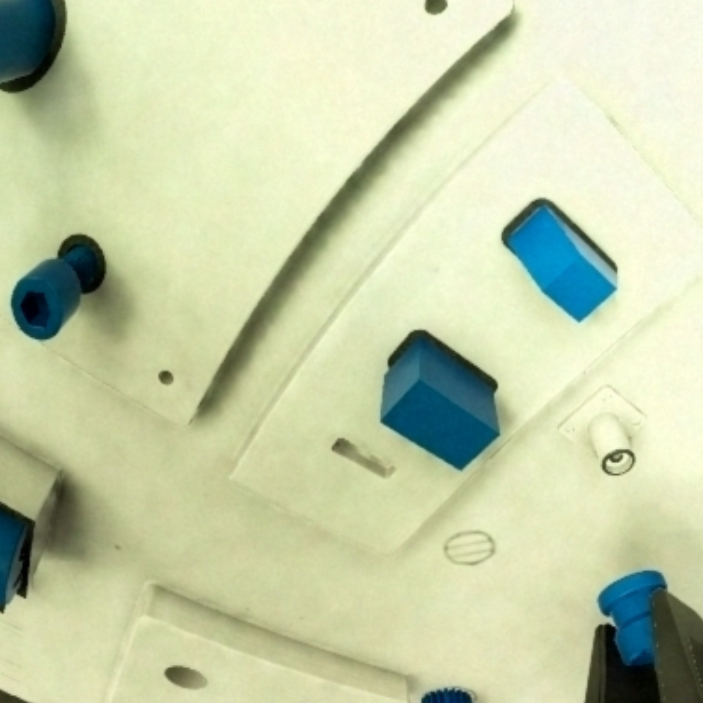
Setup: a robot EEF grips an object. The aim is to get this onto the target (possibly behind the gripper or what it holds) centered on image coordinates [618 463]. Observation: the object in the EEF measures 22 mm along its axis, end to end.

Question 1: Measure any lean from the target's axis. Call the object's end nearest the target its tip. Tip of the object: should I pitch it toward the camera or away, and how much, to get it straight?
Away, 15°

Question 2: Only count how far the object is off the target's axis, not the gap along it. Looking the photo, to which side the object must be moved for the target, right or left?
Right

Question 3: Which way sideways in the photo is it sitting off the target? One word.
left

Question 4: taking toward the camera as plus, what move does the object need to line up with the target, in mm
+2 mm
